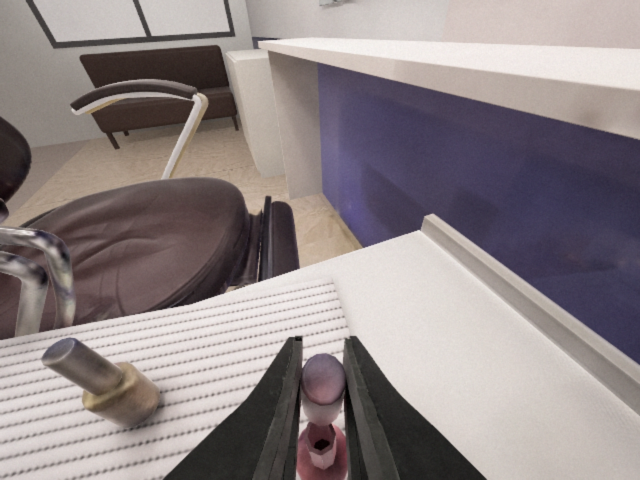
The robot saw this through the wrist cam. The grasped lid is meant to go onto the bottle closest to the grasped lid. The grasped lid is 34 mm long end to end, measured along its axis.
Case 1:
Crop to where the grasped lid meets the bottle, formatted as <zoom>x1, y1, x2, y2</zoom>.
<zoom>260, 320, 410, 470</zoom>
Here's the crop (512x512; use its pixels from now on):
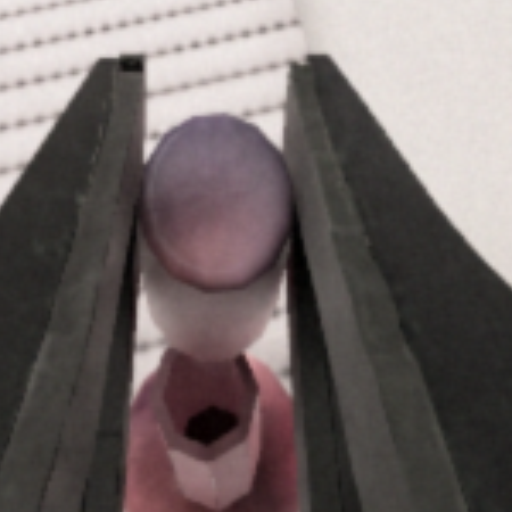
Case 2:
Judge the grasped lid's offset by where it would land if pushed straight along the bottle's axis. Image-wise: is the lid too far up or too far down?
Too far up
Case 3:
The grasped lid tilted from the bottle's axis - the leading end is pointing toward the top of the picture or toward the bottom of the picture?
Up
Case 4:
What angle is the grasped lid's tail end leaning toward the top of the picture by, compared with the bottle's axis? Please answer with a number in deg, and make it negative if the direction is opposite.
-6.2
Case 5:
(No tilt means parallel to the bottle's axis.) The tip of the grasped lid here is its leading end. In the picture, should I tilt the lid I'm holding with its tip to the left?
No
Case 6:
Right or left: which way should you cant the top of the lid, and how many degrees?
Left, 3.3 degrees
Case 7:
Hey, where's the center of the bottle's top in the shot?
[204, 392]
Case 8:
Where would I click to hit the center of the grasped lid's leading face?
[210, 276]
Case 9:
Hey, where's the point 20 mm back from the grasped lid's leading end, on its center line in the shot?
[214, 233]
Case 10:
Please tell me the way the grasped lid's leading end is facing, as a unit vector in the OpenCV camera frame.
[-0.01, 0.69, 0.73]
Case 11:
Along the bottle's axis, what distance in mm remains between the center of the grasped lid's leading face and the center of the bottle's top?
Hard to tell when looking along the axis: about 0 to 8 mm. A side view would help.
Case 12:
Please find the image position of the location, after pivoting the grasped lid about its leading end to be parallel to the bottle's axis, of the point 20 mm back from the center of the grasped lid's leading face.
[202, 209]
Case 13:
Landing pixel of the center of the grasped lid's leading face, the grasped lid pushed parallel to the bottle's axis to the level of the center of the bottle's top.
[212, 292]
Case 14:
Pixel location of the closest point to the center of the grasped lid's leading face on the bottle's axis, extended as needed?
[201, 379]
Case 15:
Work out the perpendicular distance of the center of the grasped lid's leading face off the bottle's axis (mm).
9.9 mm
